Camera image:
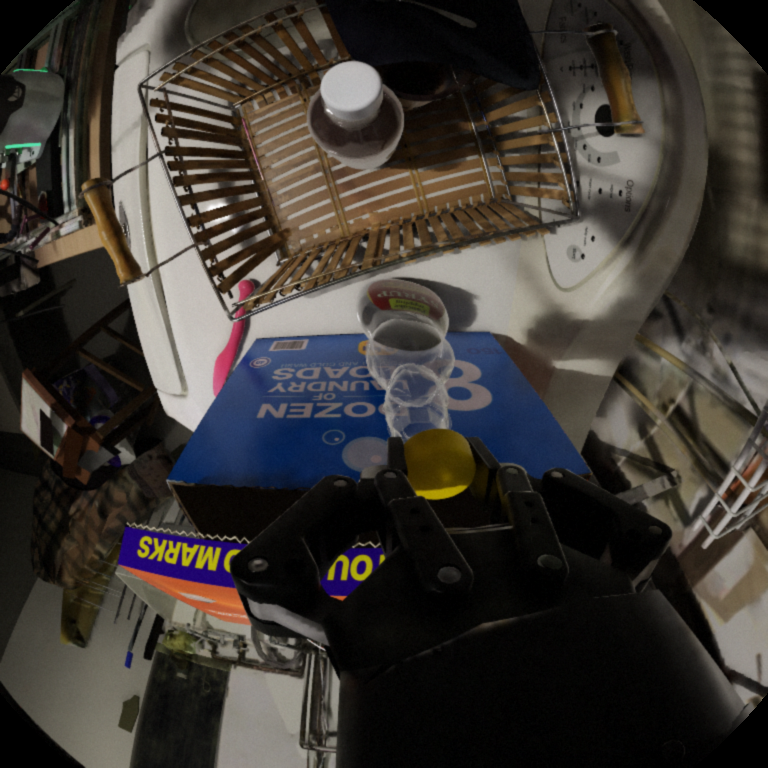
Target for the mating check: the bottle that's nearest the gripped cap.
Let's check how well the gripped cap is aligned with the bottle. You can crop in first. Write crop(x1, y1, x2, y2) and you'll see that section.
crop(350, 380, 490, 520)
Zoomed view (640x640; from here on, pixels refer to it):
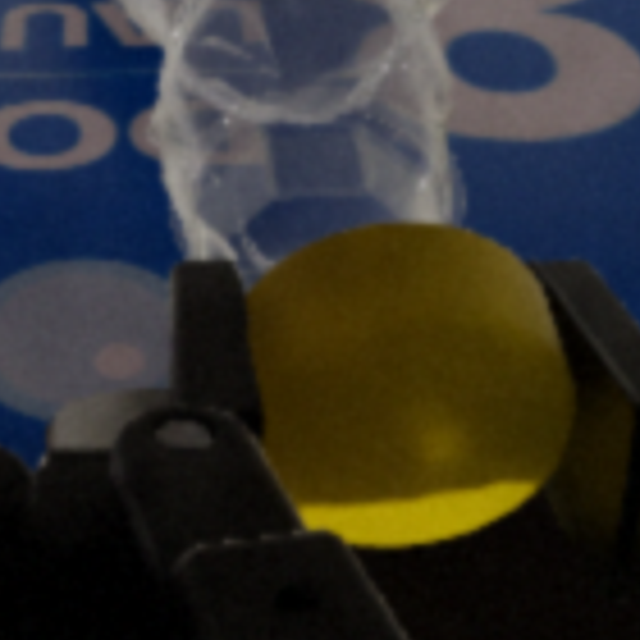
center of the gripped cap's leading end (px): [389, 343]
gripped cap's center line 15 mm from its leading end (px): [410, 445]
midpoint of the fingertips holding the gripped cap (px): [377, 332]
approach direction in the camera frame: [-0.02, -0.51, 0.86]
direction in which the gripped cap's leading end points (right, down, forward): [-0.03, -0.53, 0.85]
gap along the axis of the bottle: 11.0 mm
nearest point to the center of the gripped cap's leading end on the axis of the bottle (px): [329, 353]
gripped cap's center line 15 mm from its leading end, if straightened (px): [408, 444]
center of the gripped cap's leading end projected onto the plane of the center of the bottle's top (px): [376, 277]
